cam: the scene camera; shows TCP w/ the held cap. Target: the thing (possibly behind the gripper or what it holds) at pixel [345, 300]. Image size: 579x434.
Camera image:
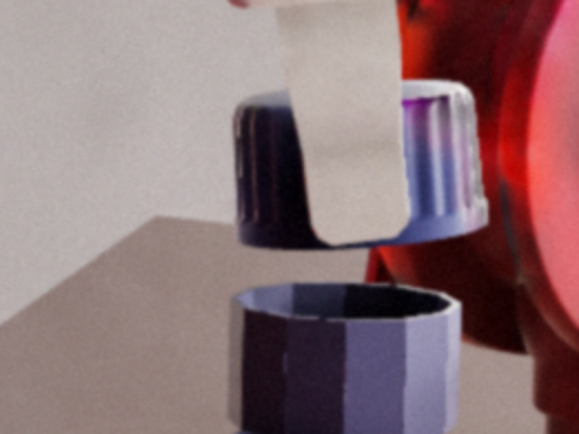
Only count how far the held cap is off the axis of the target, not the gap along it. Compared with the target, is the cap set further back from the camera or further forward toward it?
Further back
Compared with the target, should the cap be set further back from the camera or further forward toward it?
Further forward
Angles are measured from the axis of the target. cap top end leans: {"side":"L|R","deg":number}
{"side":"L","deg":6}
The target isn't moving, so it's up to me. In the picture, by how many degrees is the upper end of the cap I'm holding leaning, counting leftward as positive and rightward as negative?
6°
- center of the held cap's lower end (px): [362, 229]
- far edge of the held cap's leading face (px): [362, 212]
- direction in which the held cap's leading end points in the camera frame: [0.06, 0.98, 0.16]
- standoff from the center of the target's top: 10.2 mm
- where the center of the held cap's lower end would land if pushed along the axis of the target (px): [360, 281]
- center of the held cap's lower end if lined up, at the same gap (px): [347, 246]
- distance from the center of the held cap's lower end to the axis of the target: 21.8 mm
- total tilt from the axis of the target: 6°
